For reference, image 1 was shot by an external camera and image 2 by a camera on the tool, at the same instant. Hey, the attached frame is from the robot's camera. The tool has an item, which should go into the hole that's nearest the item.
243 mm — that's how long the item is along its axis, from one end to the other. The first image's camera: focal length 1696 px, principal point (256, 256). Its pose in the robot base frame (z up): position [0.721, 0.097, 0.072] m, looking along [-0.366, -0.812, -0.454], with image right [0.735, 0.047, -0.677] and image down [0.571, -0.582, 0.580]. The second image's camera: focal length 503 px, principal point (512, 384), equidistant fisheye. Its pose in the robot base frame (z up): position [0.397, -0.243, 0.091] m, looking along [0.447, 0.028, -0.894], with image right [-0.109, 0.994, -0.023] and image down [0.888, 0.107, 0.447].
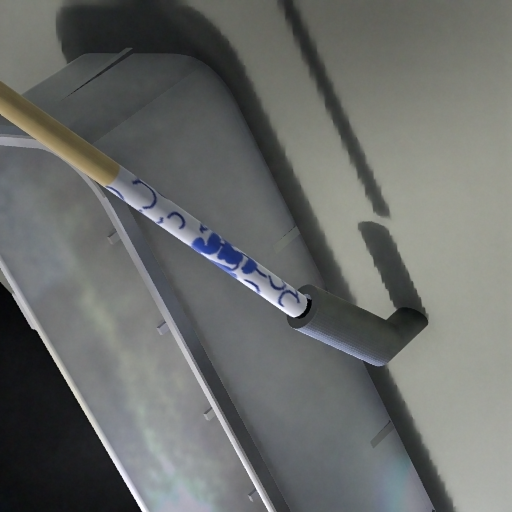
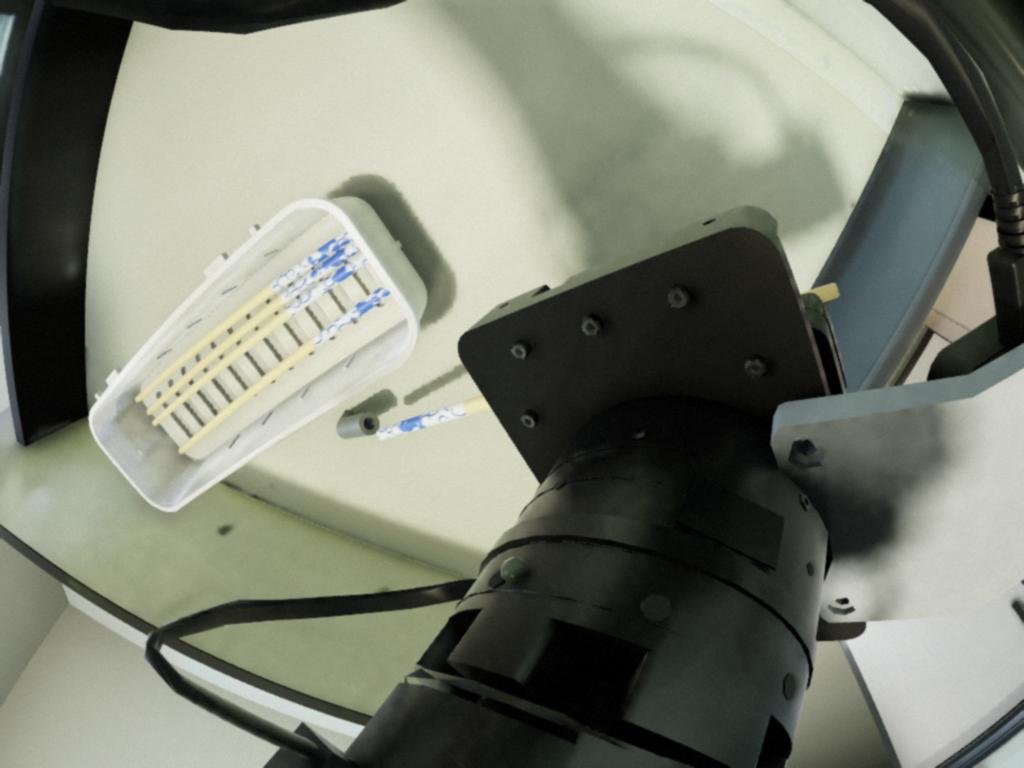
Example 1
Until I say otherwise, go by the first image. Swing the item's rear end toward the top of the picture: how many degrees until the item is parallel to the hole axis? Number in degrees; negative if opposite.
-8

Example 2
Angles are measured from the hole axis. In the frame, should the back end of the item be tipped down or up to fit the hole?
down

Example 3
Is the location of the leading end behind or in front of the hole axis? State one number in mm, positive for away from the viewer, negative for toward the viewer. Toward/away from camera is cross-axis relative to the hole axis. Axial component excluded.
-7.9

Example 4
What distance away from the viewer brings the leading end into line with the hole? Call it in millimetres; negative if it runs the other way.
7.9

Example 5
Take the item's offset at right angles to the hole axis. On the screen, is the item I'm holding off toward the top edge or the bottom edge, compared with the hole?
bottom
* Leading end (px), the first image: (299, 307)
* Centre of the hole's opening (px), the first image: (302, 306)
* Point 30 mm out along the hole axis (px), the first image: (226, 270)
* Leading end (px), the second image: (380, 434)
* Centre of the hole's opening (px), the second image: (369, 423)
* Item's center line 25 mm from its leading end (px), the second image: (405, 426)
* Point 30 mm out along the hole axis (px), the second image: (394, 418)
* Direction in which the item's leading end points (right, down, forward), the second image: [-0.74, 0.25, 0.62]
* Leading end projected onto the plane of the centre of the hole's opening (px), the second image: (375, 435)
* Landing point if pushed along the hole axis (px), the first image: (316, 315)

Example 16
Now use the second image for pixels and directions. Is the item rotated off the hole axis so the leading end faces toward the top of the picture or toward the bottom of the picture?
Down

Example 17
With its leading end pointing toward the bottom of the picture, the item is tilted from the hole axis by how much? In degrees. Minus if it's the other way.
5

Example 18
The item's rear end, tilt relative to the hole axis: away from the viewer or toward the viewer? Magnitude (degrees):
7° away

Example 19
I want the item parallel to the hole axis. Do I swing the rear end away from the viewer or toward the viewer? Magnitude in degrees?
7° toward
